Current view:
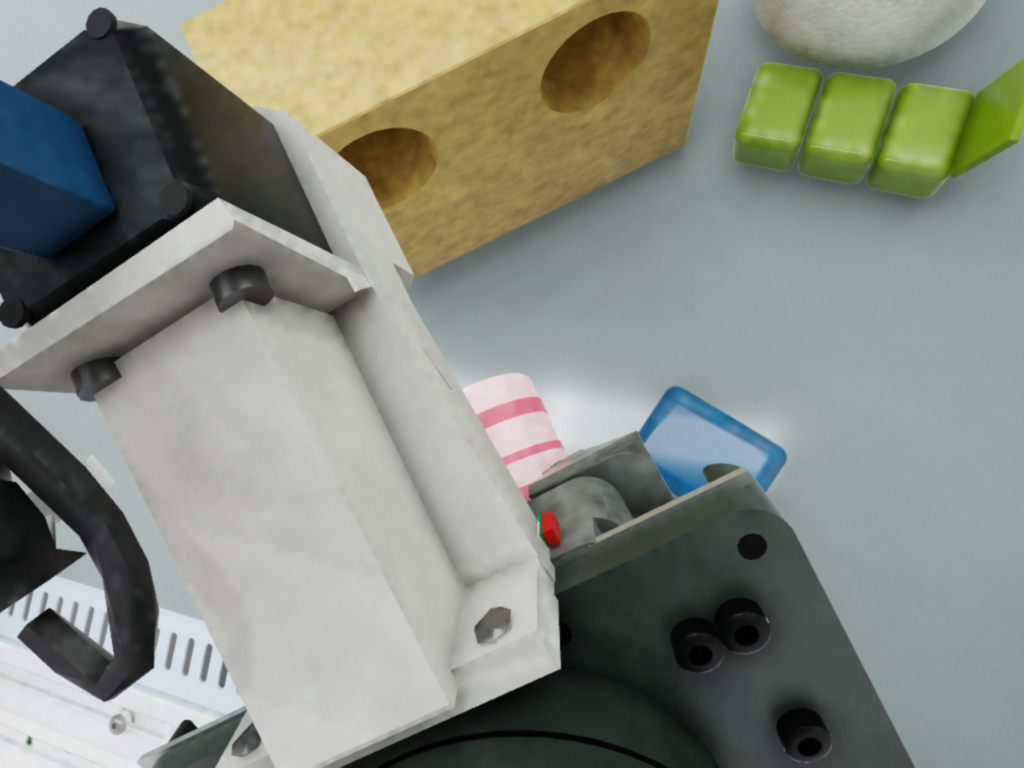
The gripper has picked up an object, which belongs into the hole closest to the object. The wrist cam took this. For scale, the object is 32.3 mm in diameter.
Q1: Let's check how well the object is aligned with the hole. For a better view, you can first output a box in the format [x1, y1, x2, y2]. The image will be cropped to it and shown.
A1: [130, 0, 750, 620]
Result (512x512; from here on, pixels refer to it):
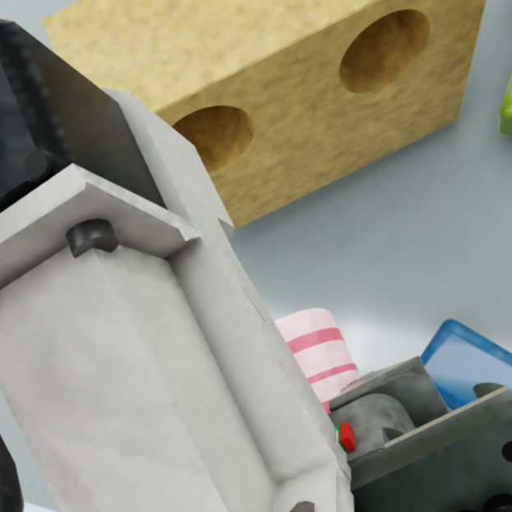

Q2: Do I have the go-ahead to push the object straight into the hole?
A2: Yes. It's lined up and straight, so push it straight in.
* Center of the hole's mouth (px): (207, 142)
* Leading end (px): (287, 327)
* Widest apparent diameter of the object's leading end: 89 px
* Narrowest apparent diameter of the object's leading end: 24 px
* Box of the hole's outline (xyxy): [158, 105, 254, 175]
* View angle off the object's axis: 75 degrees
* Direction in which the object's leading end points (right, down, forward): [-0.40, -0.88, 0.26]
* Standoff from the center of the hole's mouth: 79 mm
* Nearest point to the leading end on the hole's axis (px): (291, 324)
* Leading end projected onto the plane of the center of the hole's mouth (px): (204, 147)
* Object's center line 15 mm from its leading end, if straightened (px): (304, 365)
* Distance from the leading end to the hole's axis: 2 mm
